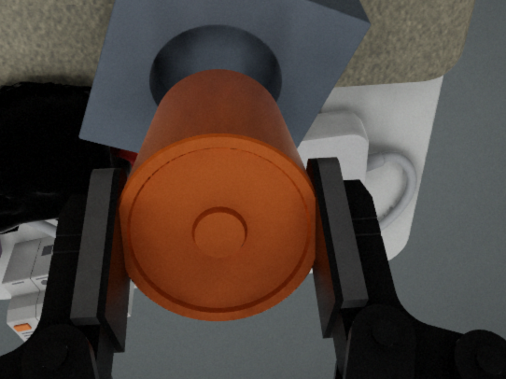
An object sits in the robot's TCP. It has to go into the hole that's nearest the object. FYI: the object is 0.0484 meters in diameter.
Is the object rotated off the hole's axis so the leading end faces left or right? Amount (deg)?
0 degrees
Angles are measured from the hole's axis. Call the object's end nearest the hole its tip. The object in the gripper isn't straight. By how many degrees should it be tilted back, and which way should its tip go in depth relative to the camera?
22°, tip toward the camera
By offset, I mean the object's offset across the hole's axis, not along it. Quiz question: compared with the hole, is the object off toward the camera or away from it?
Away from it
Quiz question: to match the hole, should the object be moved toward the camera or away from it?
Toward it
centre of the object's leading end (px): (218, 133)
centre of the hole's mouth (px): (216, 84)
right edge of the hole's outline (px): (281, 83)
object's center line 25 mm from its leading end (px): (218, 155)
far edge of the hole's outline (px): (217, 135)
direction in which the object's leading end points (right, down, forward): [-0.07, -0.31, 0.95]
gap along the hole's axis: 0.0251 m
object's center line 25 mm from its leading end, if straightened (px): (220, 180)
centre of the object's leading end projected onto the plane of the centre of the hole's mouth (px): (217, 94)
